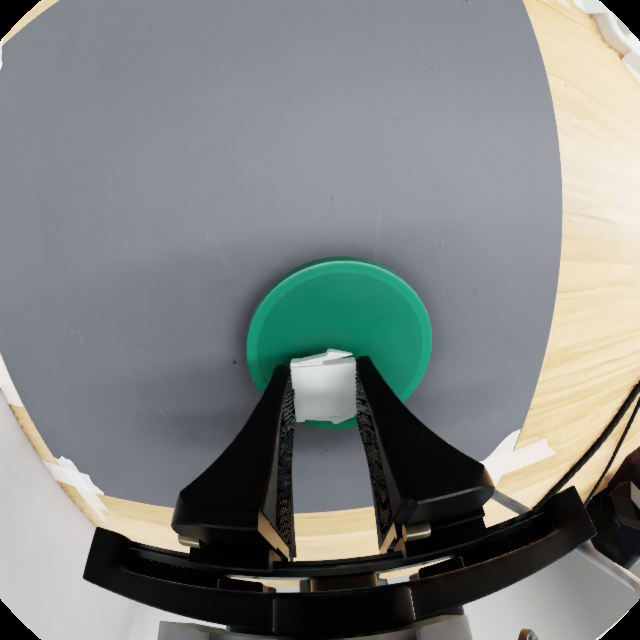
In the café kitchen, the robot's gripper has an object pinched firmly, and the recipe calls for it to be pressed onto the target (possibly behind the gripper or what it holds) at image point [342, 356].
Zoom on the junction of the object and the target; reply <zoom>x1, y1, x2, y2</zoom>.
<zoom>180, 190, 520, 530</zoom>
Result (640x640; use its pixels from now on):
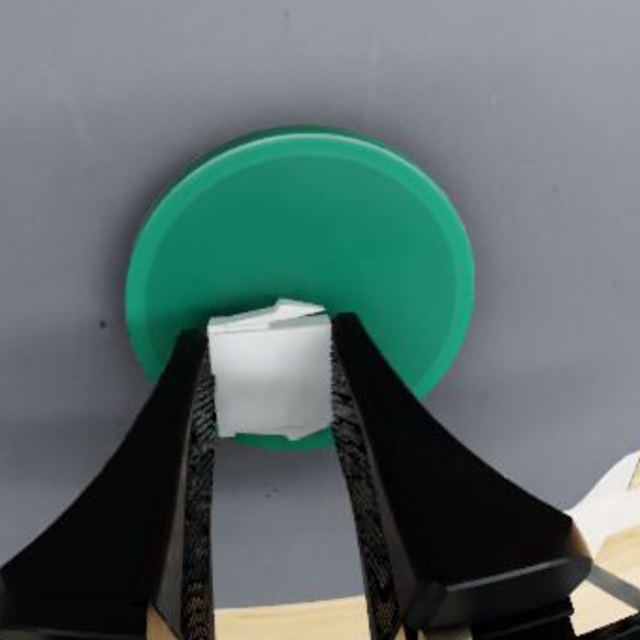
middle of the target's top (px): (305, 314)
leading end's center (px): (272, 366)
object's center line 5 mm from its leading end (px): (273, 373)
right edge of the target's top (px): (476, 280)
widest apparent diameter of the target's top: 356 px
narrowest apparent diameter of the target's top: 316 px
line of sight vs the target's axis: 28.3 deg
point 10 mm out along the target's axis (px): (310, 334)
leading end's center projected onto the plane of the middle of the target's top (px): (270, 341)
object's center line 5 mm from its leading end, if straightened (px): (274, 378)
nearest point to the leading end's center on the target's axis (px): (310, 336)
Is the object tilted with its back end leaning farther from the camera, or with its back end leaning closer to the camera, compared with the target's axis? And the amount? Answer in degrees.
14.3 deg closer
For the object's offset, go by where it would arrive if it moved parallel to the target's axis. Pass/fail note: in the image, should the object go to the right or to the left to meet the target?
To the right
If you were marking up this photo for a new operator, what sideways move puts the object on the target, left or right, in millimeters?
Right, 9.4 mm
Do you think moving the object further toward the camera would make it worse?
No
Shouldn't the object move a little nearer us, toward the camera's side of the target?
Yes
